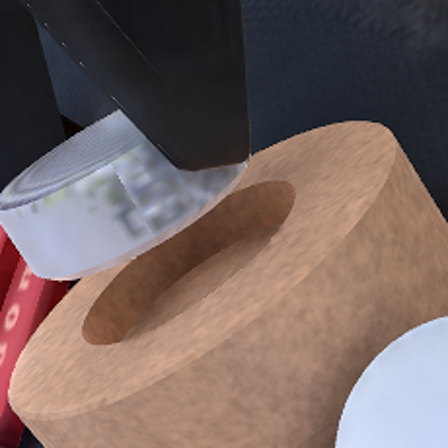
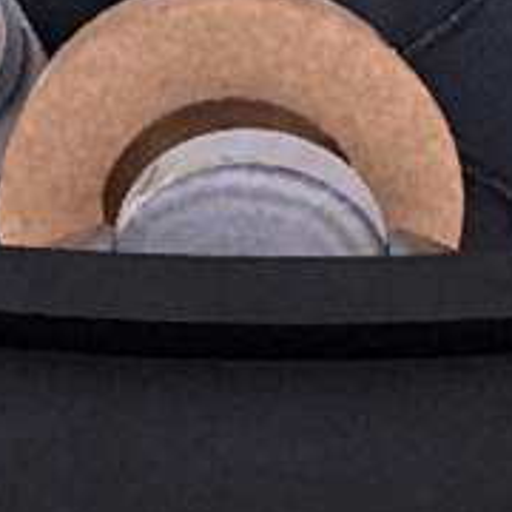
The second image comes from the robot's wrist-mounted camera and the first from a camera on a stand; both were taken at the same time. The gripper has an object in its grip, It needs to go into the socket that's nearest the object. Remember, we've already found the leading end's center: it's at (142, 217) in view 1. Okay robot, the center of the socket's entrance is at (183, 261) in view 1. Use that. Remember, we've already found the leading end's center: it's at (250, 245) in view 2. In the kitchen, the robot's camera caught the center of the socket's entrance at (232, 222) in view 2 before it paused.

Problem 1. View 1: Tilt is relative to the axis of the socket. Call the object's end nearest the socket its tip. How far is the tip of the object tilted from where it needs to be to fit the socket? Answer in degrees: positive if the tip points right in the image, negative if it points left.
-7°

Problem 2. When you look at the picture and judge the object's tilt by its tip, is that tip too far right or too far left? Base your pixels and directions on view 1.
The tip is too far left.

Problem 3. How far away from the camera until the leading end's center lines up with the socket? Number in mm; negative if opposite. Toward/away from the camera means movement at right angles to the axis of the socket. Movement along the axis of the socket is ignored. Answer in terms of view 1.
-1.7

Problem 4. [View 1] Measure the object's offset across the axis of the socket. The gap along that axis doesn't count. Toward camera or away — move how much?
1.7 mm toward the camera.

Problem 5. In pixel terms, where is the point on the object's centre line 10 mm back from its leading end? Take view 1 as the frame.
(110, 159)

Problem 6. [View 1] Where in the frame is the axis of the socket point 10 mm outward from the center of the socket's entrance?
(145, 208)

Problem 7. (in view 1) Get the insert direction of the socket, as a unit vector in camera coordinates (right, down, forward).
[0.60, 0.74, 0.31]

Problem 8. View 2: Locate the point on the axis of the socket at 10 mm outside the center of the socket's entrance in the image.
(236, 247)

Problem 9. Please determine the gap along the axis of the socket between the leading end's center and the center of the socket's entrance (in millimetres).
8.7

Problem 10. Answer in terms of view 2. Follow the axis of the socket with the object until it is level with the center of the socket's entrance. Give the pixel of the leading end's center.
(246, 223)

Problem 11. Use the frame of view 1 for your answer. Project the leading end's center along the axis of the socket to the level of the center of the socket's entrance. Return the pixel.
(175, 262)
